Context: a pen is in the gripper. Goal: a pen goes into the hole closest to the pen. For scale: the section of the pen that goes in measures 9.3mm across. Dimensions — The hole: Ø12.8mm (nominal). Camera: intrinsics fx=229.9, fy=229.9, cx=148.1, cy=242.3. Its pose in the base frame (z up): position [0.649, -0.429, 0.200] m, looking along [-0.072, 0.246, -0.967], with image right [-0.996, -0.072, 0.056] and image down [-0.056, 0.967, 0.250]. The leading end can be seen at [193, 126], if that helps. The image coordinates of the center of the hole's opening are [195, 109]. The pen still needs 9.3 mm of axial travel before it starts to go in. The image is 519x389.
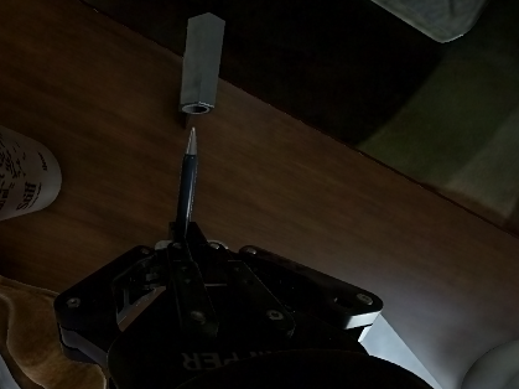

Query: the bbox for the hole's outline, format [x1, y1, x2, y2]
[184, 105, 207, 112]
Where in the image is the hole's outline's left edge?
[184, 109]
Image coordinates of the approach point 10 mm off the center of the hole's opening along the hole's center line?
[193, 128]
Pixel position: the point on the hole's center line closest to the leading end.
[193, 126]
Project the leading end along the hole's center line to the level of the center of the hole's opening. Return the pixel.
[195, 108]
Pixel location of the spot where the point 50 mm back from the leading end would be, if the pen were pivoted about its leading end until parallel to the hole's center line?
[184, 211]
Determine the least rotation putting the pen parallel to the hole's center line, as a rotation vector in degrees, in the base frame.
[14, 0, -3]
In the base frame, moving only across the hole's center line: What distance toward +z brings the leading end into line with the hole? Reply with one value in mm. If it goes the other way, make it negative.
-1.6
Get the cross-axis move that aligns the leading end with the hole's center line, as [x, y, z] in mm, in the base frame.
[-0.4, 0.0, -1.6]
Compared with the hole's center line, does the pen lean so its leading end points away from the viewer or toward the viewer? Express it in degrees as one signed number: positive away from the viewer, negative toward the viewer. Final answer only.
-14.5
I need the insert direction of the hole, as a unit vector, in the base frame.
[0.00, -1.00, 0.00]
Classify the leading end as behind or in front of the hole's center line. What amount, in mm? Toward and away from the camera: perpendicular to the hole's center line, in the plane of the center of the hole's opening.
In front, 1.7 mm
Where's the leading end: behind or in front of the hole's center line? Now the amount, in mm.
In front, 1.7 mm
